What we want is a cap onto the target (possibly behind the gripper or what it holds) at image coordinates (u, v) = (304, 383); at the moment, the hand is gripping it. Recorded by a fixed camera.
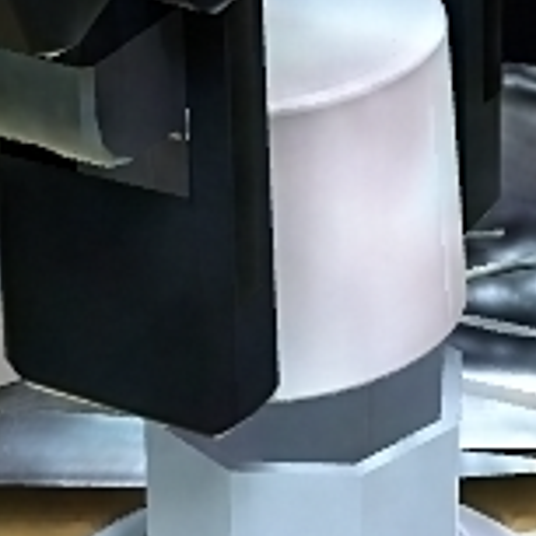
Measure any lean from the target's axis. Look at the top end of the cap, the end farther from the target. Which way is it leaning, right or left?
Left

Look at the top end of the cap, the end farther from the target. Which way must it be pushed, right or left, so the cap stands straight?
Right

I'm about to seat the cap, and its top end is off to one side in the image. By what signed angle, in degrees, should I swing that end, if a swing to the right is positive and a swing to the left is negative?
4°

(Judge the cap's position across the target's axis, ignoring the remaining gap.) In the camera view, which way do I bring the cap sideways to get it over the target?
To the right

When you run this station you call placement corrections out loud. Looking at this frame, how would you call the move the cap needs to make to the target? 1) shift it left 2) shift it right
2

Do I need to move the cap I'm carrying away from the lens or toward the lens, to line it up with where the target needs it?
I need to move it toward the lens.

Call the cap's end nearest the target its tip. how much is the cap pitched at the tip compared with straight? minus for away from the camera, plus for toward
+6°

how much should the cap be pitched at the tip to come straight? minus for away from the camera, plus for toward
-6°
